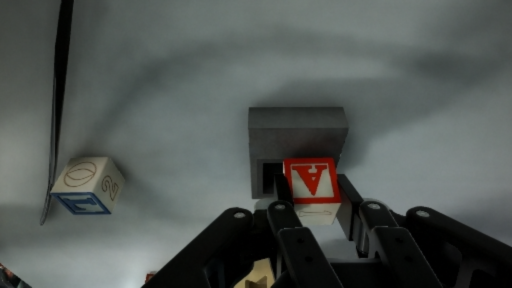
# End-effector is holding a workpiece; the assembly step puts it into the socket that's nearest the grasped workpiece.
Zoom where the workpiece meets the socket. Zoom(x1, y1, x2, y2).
zoom(220, 60, 420, 260)
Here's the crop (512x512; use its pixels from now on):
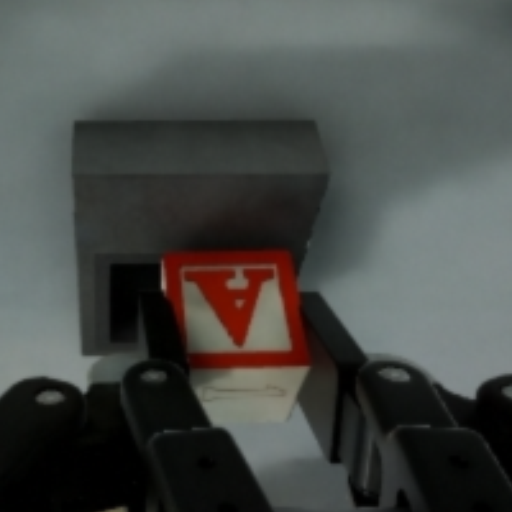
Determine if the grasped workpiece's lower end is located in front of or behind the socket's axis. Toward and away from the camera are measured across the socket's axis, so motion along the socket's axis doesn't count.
In front
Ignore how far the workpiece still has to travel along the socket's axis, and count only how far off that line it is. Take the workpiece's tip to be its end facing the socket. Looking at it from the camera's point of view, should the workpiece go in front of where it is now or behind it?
behind
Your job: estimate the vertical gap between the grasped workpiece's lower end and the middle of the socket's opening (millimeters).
1.6
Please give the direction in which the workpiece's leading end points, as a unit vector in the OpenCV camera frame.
[0.00, -0.79, 0.62]
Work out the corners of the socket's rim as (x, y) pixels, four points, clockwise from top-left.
(109, 263), (254, 263), (235, 342), (109, 342)
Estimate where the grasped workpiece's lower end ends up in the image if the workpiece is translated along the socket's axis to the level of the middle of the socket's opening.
(219, 279)
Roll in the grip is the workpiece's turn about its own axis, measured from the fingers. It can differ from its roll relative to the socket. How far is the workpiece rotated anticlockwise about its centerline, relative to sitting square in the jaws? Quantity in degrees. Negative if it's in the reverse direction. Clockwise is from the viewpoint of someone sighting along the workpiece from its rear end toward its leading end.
2
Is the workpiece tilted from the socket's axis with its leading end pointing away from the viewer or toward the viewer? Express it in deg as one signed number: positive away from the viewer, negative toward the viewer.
-5
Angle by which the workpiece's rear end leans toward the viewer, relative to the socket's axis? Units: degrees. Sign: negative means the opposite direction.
-5
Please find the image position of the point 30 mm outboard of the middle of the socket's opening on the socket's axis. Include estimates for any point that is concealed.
(185, 409)
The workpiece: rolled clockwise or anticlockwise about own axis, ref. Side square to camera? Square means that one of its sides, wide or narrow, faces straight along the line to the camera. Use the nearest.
Clockwise
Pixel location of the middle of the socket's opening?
(176, 305)
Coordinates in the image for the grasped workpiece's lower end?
(220, 284)
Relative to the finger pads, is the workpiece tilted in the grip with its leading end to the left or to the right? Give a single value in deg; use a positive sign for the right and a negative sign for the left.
0
